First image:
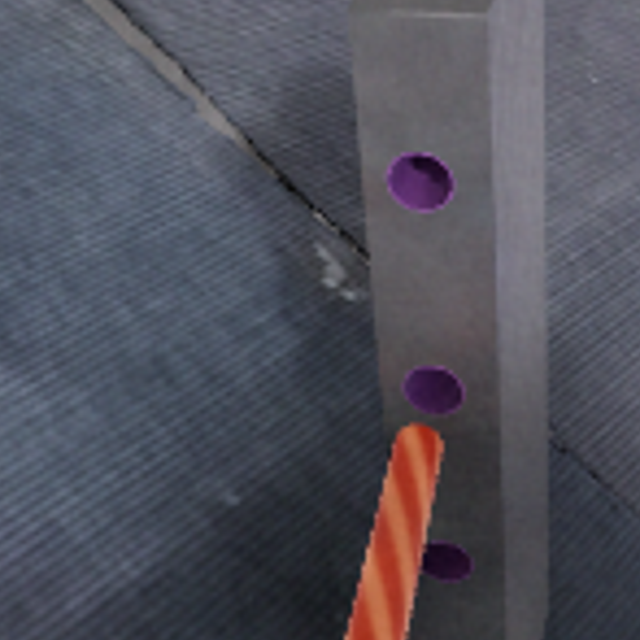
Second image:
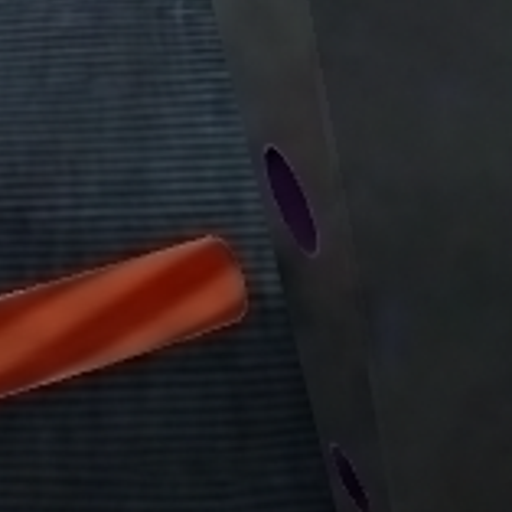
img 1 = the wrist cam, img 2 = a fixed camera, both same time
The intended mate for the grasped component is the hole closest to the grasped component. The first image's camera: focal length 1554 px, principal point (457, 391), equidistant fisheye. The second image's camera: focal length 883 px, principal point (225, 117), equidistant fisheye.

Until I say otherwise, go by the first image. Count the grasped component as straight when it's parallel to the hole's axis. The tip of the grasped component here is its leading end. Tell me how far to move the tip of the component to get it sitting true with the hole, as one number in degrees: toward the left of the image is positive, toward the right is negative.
-3°
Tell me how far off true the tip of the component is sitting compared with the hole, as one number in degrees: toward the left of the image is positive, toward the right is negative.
3°
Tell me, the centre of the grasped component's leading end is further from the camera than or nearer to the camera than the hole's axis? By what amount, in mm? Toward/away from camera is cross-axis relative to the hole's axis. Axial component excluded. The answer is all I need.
Further, 6.7 mm
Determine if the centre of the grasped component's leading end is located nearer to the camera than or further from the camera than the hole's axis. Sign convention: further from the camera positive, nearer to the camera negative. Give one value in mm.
+6.7
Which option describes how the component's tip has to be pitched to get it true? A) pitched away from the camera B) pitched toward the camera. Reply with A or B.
B
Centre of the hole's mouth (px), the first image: (433, 390)
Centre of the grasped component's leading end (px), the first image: (419, 444)
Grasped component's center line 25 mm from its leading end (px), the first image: (402, 519)
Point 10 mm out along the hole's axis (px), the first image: (421, 426)
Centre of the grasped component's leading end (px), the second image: (226, 277)
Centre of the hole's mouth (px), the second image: (290, 201)
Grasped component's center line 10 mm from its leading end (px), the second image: (129, 308)
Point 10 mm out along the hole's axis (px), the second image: (190, 243)
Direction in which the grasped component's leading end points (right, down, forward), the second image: [0.89, -0.22, 0.40]
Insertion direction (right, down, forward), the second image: [0.91, -0.35, 0.22]
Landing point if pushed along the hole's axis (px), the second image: (296, 248)
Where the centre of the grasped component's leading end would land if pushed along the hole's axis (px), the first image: (427, 417)
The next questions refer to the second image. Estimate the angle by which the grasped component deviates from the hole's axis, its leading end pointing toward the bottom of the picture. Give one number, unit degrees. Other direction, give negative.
+5
